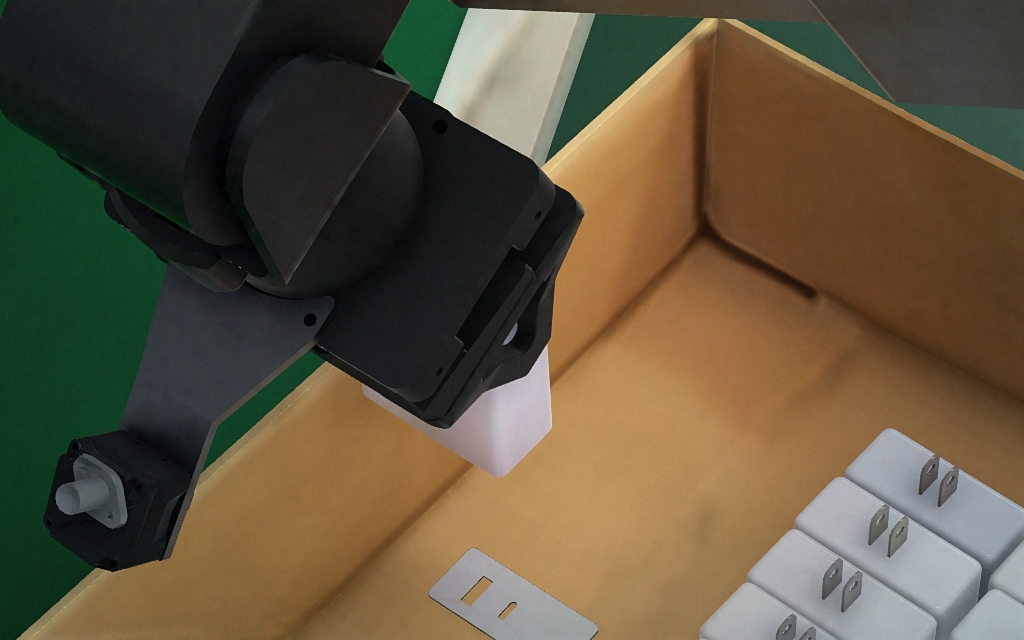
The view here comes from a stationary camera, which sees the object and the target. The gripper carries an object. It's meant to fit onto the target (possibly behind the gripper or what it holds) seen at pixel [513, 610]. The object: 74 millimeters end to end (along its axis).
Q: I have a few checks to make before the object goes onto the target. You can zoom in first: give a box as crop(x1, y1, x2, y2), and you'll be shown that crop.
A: crop(300, 170, 770, 640)
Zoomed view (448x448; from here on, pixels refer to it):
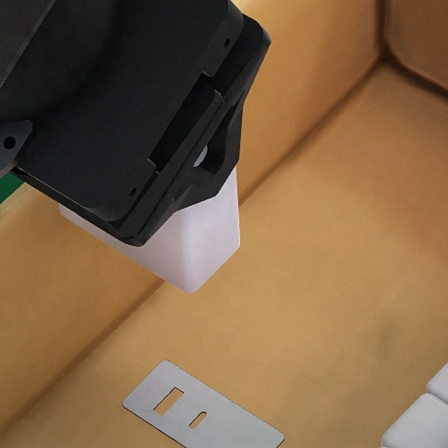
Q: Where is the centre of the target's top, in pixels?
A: (203, 420)
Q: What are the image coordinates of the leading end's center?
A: (149, 227)
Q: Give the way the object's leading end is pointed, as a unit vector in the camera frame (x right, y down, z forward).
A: [0.05, 0.64, 0.77]
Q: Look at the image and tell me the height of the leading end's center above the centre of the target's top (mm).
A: 77.3
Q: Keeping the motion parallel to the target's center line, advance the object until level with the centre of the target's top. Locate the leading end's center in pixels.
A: (163, 374)
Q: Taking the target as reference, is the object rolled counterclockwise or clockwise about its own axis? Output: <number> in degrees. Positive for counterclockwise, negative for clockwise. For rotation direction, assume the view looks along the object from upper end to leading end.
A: 0
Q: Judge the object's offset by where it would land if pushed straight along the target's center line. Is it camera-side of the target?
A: No.
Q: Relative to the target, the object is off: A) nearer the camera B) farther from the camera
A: B
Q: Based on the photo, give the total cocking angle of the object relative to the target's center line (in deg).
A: 0
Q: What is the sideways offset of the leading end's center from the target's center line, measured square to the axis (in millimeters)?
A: 22.2
